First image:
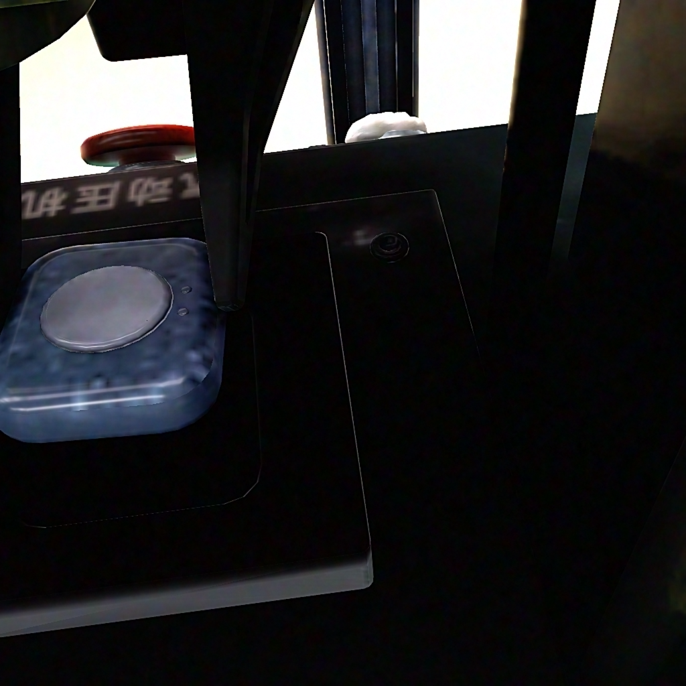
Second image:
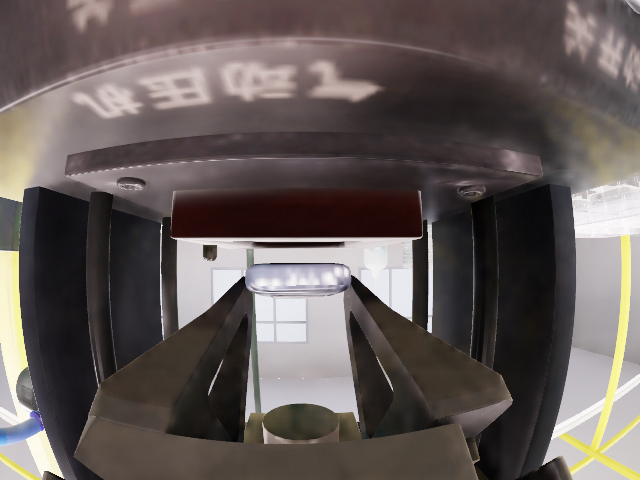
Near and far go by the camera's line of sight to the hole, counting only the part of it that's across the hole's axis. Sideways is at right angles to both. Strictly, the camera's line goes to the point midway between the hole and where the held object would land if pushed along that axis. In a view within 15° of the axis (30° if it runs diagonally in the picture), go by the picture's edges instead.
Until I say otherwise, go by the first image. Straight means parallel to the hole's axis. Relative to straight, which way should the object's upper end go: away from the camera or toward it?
Its upper end should go toward the camera.
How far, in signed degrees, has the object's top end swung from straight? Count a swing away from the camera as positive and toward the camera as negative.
+8°
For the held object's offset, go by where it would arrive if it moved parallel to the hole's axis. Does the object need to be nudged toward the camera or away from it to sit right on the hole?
Toward it
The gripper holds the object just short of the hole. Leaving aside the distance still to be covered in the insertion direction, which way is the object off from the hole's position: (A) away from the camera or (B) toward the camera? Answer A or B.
A
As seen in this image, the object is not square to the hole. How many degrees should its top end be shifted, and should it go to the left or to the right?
4 degrees, to the left
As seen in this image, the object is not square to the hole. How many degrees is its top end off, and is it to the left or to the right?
4 degrees, to the right
